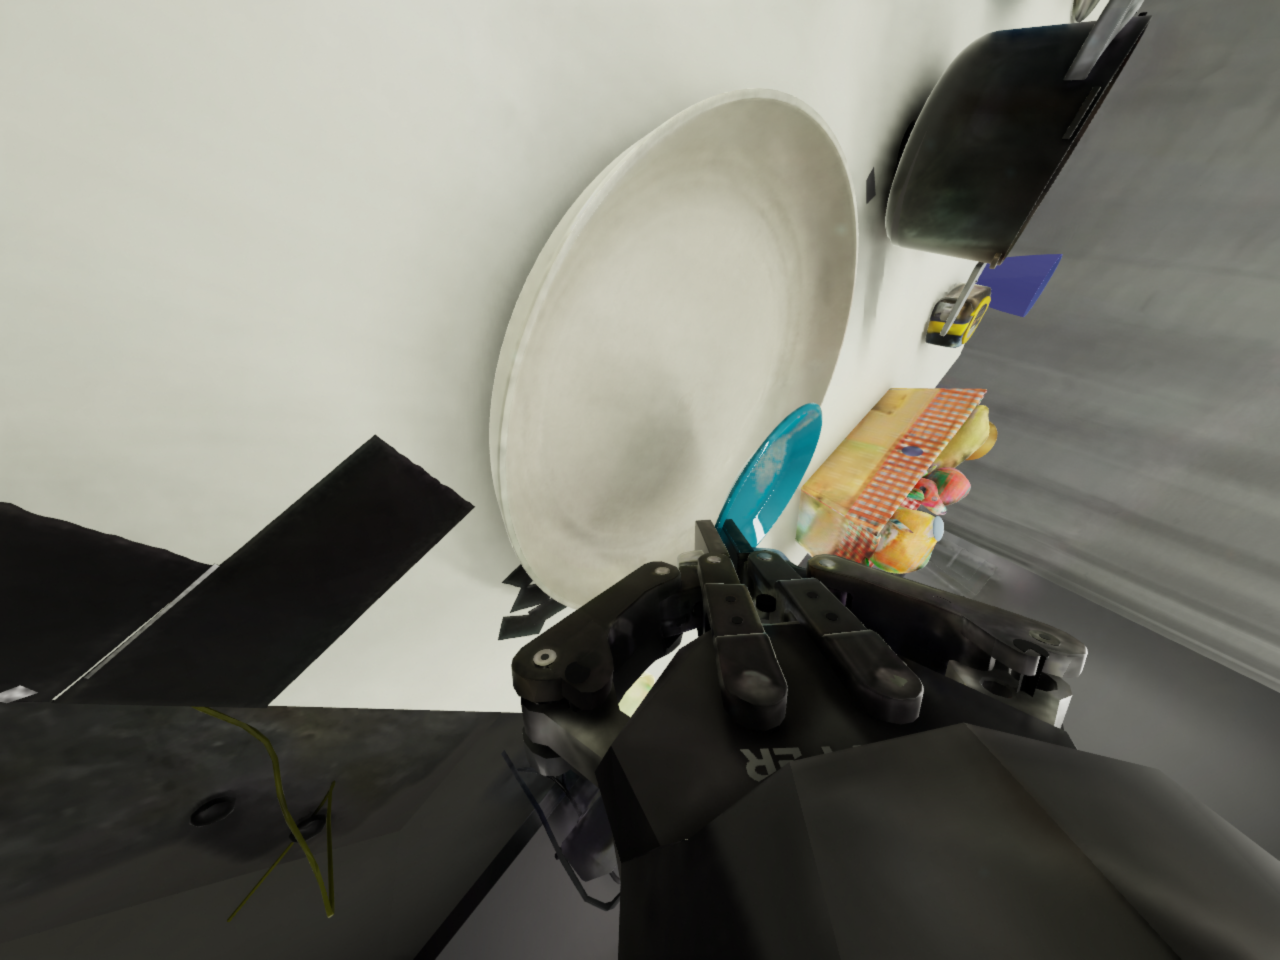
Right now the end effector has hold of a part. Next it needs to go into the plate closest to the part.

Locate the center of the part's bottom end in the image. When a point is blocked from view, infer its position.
[751, 484]

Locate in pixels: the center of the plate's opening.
[726, 423]

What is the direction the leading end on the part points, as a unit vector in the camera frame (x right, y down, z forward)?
[-0.70, -0.49, 0.52]

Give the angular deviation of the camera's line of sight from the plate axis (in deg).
61°

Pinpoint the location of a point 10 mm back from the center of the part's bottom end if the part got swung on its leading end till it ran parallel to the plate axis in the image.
[768, 493]

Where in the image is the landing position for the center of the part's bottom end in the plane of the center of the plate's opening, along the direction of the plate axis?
[713, 463]

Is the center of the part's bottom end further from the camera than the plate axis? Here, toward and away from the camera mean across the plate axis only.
Yes

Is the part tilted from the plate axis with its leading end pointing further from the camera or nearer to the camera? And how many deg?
Nearer, 5°

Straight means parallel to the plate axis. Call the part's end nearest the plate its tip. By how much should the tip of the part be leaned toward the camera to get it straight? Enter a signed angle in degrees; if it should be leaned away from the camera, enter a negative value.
-5°

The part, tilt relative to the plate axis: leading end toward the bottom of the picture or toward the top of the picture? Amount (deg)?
Up, 1°
